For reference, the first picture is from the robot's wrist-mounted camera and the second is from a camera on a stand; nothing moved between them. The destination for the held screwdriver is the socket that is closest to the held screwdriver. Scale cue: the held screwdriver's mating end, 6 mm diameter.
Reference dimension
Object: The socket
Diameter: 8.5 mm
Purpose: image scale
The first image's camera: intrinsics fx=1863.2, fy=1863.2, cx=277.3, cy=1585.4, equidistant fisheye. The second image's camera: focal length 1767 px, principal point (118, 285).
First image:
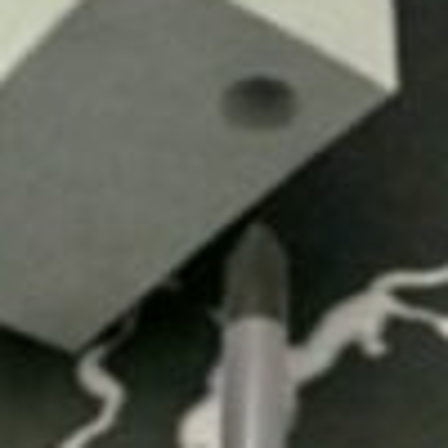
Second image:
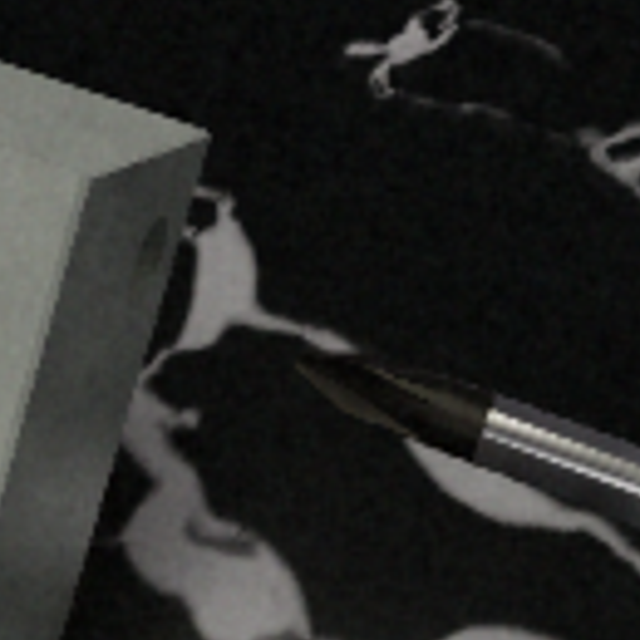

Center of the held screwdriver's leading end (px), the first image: (257, 226)
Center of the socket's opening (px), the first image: (259, 104)
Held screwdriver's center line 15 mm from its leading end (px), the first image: (255, 329)
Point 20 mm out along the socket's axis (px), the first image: (258, 232)
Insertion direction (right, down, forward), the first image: [0.00, -1.00, 0.04]
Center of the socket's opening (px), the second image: (147, 263)
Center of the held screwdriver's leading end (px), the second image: (299, 359)
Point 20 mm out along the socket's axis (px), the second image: (378, 346)
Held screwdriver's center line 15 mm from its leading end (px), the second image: (472, 424)
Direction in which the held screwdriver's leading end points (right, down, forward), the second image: [-0.91, -0.34, 0.25]
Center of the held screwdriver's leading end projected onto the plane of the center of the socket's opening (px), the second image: (145, 303)
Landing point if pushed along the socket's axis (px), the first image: (258, 139)

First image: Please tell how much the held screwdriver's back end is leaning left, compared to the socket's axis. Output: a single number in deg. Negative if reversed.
+1

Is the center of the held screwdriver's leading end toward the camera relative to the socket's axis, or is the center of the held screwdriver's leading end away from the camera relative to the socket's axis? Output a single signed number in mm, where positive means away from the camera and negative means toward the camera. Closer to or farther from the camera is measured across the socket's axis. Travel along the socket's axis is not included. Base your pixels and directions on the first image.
+5

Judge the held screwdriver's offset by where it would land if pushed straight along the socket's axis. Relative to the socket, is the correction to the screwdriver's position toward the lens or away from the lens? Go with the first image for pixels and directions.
Toward the lens

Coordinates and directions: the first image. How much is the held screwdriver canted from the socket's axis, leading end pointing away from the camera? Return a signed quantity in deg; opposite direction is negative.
0

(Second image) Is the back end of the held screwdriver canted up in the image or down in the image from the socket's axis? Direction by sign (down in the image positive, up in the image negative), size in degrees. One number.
+1
